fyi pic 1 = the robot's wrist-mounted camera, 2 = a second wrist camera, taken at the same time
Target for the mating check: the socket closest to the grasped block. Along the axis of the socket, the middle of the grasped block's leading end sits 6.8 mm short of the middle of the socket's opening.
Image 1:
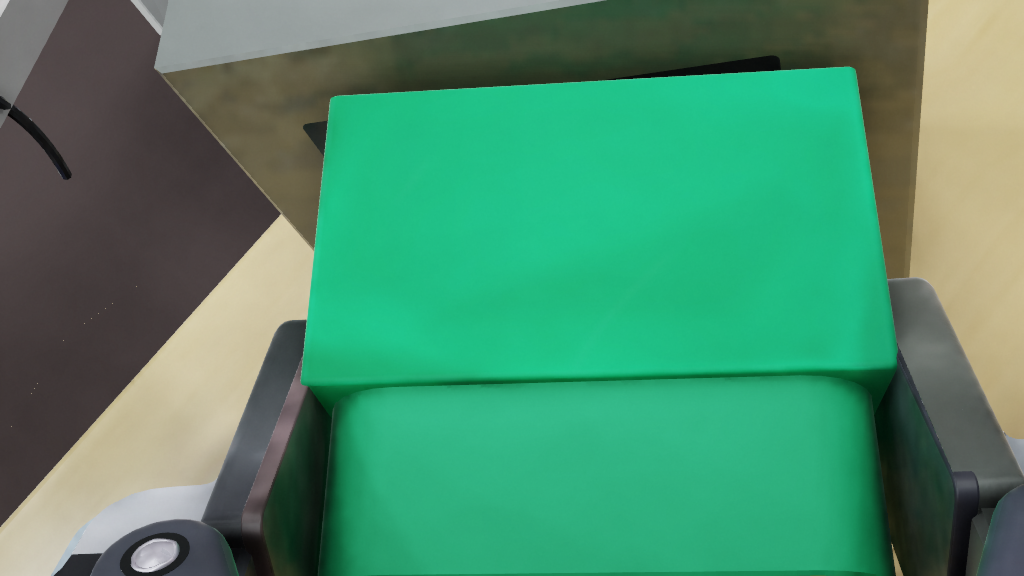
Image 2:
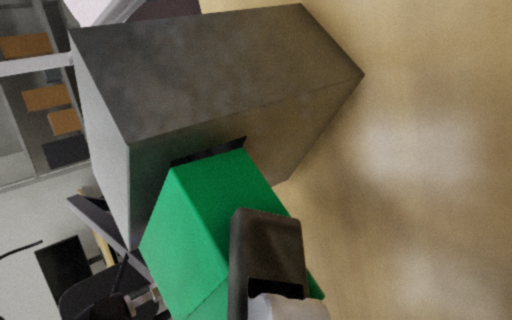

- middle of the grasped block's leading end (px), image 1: (592, 152)
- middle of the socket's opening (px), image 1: (556, 160)
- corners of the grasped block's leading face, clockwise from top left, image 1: (328, 95), (857, 65), (822, 202), (382, 222)
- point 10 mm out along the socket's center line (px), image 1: (555, 220)
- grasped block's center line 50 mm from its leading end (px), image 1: (600, 530)
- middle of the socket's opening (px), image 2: (198, 188)
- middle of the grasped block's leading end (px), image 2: (186, 201)
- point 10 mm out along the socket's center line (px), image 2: (208, 206)
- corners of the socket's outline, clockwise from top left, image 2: (170, 161), (247, 135), (216, 205), (159, 230)
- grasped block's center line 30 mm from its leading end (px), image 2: (223, 266)
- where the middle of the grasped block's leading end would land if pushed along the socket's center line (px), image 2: (179, 188)
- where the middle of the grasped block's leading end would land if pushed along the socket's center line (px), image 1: (592, 110)
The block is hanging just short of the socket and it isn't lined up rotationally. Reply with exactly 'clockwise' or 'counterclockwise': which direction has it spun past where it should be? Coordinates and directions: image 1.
clockwise
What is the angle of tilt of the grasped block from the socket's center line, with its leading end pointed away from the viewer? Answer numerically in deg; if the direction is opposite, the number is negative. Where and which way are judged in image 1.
-1
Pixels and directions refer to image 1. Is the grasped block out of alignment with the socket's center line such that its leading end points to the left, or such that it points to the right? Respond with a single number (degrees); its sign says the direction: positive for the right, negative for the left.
-1
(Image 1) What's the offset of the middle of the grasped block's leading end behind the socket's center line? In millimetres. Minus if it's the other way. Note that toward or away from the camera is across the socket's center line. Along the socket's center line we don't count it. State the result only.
-11.8
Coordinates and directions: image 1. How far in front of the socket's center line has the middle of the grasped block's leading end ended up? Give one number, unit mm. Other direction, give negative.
11.8
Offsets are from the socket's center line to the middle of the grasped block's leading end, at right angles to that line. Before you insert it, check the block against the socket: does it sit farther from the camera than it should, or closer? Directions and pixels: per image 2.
Closer
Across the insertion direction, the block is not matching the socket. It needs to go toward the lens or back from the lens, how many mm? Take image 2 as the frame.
Back from the lens, 10.5 mm.
